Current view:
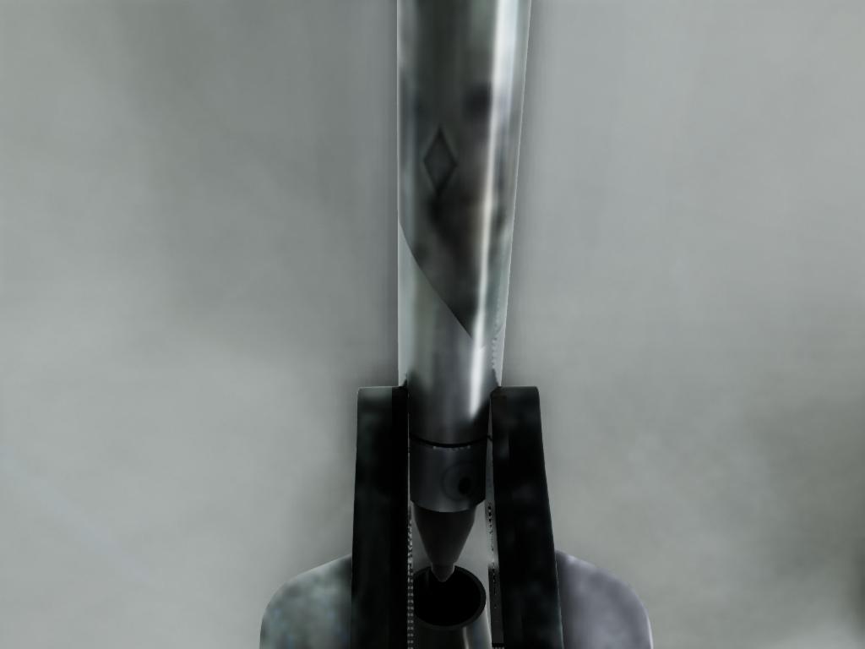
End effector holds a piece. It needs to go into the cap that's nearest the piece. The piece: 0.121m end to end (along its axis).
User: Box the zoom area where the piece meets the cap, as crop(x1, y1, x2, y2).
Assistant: crop(310, 399, 560, 649)
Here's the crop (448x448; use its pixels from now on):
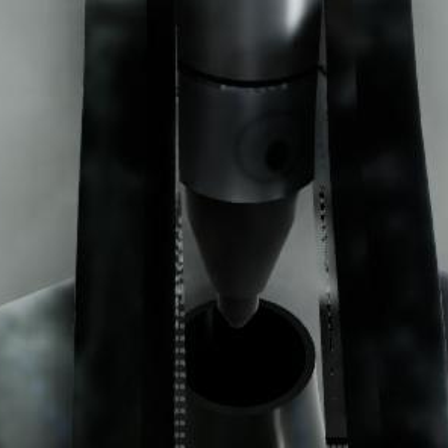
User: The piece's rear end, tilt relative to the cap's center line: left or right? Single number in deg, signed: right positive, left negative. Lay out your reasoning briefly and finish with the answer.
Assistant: Leading end at (237, 323)
30 mm back along its center line: (245, 88)
If it were straight, that would be at (239, 81)
The difference has a component of 6.0 px right
At about 11.27 px/mm, that's 6.0 / 11.27 = 0.5 mm
Its rear end leans asin(0.5 / 30) = 1° that way, so its leading end points left
So: 1
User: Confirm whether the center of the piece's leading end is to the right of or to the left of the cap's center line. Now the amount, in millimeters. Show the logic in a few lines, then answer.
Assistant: Leading end at (237, 323), cap at (240, 353)
Gap along the axis ≈ 7.0 mm
Pushed straight in, it lands at (236, 372)
Its miss has a component of 3.5 px left
Scale that way ≈ 9.72 px/mm
Offset = 3.5 / 9.72 = 0.4 mm
So: left, 0.4 mm
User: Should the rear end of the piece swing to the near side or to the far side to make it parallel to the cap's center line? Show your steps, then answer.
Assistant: Leading end at (237, 323)
30 mm back along its center line: (245, 88)
If it were straight, that would be at (239, 81)
The difference has a component of 6.4 px to the near side
At about 6.96 px/mm, that's 6.4 / 6.96 = 0.9 mm
Its rear end leans asin(0.9 / 30) = 2° that way, so its leading end points to the far side
So: far side
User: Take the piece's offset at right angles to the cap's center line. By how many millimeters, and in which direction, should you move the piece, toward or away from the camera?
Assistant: 2.5 mm away from the camera
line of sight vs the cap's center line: 42 degrees
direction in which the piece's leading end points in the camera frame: [-0.02, 0.86, 0.50]
